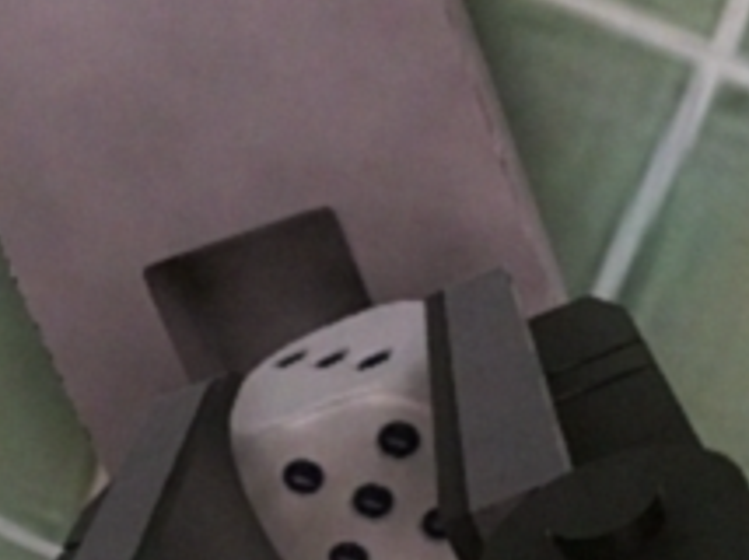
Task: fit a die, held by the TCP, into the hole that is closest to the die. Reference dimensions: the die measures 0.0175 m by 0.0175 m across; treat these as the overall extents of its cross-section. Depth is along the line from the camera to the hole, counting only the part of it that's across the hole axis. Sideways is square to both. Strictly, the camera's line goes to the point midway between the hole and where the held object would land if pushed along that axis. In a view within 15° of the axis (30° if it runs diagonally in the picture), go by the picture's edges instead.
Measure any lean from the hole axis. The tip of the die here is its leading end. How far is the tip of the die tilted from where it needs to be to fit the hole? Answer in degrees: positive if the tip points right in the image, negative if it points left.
-5°
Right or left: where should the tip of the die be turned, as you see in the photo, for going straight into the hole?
right
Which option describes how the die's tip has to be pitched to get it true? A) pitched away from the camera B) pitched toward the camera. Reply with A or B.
B
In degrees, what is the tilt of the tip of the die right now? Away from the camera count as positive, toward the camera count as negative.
+4°
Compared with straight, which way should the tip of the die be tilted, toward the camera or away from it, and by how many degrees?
Toward the camera, 4°
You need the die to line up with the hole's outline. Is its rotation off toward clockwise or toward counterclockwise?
It's off toward counterclockwise.
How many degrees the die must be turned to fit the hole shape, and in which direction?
4° clockwise
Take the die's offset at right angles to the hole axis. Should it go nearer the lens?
No
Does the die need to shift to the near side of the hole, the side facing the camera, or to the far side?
far
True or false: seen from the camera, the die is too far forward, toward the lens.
True
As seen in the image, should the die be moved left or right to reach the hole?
Left
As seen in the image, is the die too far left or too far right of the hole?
Too far right
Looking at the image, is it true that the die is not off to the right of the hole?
No
